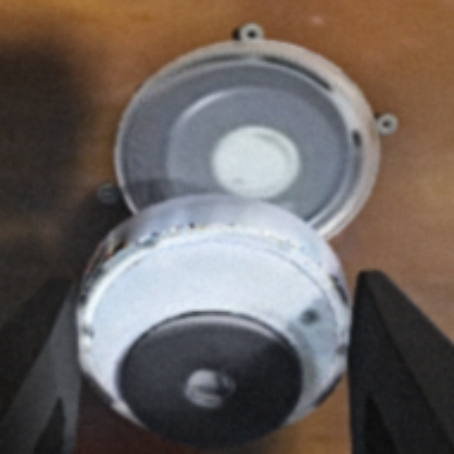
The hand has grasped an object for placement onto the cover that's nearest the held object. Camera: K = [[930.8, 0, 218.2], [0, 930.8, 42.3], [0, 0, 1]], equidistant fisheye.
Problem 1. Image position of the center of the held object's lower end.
(214, 310)

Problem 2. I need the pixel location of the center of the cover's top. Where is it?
(253, 170)

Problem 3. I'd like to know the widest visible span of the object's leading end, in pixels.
267 px

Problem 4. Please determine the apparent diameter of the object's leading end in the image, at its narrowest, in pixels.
213 px

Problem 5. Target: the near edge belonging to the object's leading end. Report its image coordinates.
(213, 193)

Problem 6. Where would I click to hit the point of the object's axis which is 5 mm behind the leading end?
(214, 333)

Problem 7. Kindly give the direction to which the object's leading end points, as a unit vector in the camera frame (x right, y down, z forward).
[0.00, -0.34, 0.94]

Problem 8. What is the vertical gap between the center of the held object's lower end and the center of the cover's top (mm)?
32.6 mm

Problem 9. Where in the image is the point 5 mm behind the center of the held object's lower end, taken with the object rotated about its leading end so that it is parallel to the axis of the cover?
(213, 334)

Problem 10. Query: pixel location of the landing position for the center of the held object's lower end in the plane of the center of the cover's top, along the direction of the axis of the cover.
(219, 183)

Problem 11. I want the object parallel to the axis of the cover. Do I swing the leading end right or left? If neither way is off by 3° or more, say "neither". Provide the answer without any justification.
neither

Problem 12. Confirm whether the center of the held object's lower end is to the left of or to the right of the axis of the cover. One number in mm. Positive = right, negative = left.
-5.4

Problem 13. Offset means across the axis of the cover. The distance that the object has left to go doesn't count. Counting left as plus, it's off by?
5.4 mm

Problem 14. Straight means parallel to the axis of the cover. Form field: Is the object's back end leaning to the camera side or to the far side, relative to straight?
The back end leans 2° to the camera side.

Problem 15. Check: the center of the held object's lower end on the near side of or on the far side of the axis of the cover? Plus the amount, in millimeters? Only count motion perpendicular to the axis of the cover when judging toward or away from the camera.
far side, 2.6 mm

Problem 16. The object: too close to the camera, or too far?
Too far
